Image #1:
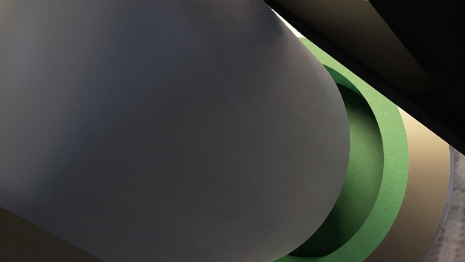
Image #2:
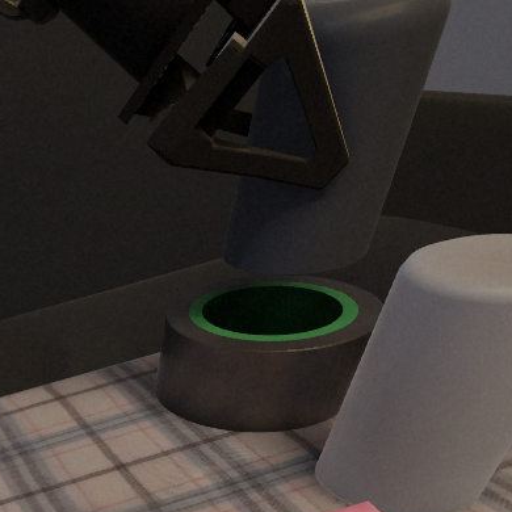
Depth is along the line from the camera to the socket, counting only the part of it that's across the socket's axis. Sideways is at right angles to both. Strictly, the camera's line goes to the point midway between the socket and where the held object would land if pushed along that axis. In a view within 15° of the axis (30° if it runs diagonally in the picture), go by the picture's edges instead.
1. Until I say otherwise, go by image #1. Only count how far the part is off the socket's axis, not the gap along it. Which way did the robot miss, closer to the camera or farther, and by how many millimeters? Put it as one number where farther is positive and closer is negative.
+3.4 mm

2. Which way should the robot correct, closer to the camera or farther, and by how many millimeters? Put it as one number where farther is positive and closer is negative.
-3.4 mm

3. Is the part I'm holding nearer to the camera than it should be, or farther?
It's farther than it should be.
